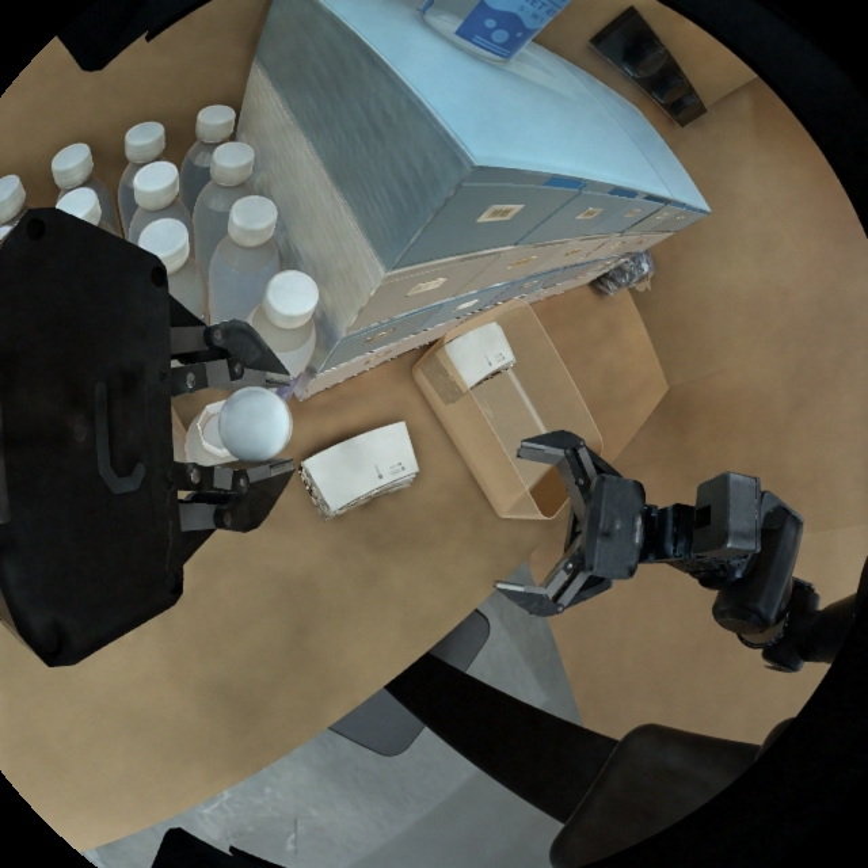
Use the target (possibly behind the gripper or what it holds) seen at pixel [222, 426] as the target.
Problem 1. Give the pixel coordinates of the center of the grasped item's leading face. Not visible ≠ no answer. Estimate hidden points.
(258, 424)
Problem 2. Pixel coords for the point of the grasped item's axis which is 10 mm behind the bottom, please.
(255, 424)
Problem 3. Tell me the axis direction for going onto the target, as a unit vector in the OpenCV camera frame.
[-0.49, 0.20, 0.85]
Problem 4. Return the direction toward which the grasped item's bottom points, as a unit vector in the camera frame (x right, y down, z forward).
[-0.33, -0.03, 0.94]
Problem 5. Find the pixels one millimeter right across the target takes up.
1.9
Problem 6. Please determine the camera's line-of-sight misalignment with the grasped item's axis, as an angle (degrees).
7
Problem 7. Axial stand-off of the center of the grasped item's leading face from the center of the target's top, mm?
Unclear when looking along the axis: about 11 to 32 mm. A side view would settle it.
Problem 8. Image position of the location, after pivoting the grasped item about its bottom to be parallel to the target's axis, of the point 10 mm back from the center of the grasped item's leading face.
(259, 419)
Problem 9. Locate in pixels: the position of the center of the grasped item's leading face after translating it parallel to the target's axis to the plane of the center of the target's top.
(256, 432)
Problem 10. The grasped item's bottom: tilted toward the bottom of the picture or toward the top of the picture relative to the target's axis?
up
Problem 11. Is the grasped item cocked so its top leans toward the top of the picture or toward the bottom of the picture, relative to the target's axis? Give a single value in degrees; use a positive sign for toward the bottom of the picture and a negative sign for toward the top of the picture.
+14
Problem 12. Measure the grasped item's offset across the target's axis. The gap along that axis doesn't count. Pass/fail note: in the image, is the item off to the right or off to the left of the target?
Off to the right
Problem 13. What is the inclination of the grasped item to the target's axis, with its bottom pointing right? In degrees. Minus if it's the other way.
+9
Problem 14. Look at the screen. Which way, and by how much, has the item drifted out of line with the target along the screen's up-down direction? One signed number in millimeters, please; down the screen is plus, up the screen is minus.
+1.1 mm
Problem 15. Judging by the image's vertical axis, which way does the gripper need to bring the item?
Up
